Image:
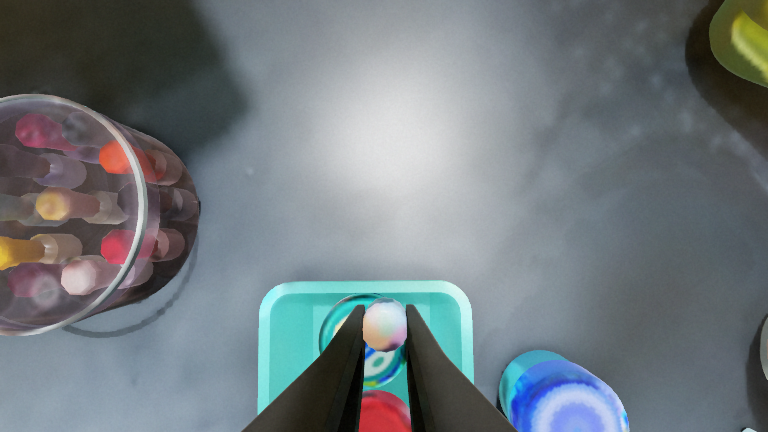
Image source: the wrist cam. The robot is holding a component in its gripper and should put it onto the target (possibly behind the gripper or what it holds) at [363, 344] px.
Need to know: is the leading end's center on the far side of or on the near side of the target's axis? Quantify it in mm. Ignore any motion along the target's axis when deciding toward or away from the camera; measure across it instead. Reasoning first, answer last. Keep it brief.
Leading end at (385, 318), target at (363, 344)
Gap along the axis ≈ 0.4 mm
Pushed straight on, it lands at (385, 318)
Its miss has a component of 28.6 px to the near side
Scale that way ≈ 2.64 px/mm
Offset = 28.6 / 2.64 = 10.8 mm
Final answer: Near side, 10.8 mm
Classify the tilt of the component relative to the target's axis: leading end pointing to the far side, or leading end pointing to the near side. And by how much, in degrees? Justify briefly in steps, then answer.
Leading end at (385, 318)
10 mm back along its center line: (384, 327)
If it were straight, that would be at (385, 327)
The difference has a component of 0.4 px to the far side
At about 2.9 px/mm, that's 0.4 / 2.9 = 0.1 mm
Its back end leans asin(0.1 / 10) = 1° that way, so its leading end points to the near side
Final answer: Near side, 1°
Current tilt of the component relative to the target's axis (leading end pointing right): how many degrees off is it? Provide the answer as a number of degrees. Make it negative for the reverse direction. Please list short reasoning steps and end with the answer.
Leading end at (385, 318)
10 mm back along its center line: (384, 327)
If it were straight, that would be at (385, 327)
The difference has a component of 0.4 px left
At about 2.85 px/mm, that's 0.4 / 2.85 = 0.1 mm
Its back end leans asin(0.1 / 10) = 1° that way, so its leading end points right
Final answer: +1
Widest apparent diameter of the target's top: 93 px
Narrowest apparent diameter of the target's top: 90 px
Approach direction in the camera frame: [0.01, 0.06, 1.00]
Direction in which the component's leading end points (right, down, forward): [0.03, 0.04, 1.00]
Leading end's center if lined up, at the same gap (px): (363, 344)
